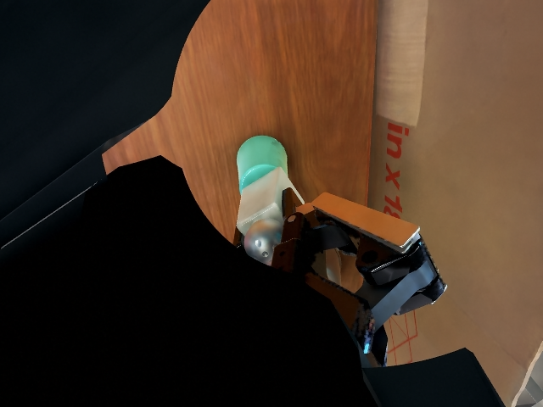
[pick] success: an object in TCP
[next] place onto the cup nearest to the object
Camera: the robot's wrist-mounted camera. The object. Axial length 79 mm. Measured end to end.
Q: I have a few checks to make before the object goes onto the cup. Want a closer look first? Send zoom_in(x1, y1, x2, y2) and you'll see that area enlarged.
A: zoom_in(230, 130, 400, 300)
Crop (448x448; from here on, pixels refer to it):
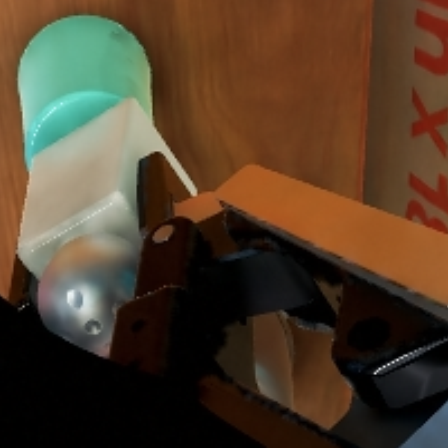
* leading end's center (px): (115, 173)
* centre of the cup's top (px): (90, 154)
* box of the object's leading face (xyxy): [30, 93, 198, 246]
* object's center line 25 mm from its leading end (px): (109, 210)
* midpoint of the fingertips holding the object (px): (109, 215)
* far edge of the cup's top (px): (98, 211)
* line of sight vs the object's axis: 23.3°
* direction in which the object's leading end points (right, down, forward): [0.06, -0.41, 0.91]
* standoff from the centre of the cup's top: 5.2 mm
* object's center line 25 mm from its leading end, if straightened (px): (121, 214)
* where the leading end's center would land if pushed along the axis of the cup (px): (114, 166)

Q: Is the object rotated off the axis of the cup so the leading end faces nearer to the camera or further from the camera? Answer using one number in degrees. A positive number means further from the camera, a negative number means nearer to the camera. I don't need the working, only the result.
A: 3.4

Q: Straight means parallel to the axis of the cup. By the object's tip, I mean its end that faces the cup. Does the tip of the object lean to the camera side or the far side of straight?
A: It leans to the far side, by 3.4°.

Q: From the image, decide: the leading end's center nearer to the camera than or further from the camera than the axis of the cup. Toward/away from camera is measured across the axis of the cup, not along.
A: further

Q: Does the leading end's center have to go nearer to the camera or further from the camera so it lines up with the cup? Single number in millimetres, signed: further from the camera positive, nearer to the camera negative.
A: -4.6

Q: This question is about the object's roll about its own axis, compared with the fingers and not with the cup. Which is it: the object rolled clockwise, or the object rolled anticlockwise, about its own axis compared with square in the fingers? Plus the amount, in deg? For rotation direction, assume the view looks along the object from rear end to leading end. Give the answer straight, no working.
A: 0.8° anticlockwise

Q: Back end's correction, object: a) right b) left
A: a

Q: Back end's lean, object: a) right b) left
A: b
